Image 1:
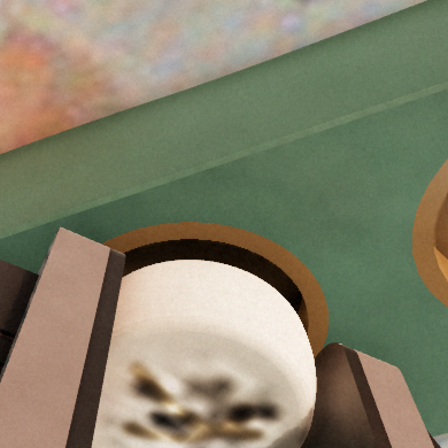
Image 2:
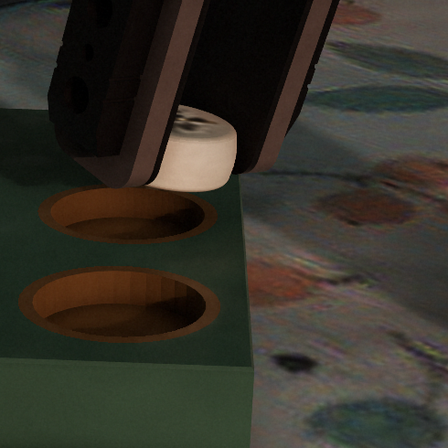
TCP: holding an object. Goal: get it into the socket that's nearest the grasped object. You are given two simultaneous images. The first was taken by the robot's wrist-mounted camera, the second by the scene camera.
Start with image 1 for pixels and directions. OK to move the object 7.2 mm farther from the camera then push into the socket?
Not yet. Tilt the object's rear end 4° right and 7° farther from the camera, pivoting on its leading end. Then make that move, and push it straight in.
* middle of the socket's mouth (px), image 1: (188, 331)
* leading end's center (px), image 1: (194, 347)
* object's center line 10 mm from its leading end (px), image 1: (188, 417)
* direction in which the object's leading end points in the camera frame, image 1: [0.04, -0.52, 0.85]
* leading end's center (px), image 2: (163, 171)
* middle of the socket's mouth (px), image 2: (127, 212)
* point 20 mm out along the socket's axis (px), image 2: (130, 109)
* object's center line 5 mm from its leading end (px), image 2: (168, 145)
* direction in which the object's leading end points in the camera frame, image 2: [-0.16, 0.91, 0.38]
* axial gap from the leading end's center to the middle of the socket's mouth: 9.3 mm
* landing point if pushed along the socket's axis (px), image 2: (161, 219)
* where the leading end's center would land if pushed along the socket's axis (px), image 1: (193, 287)
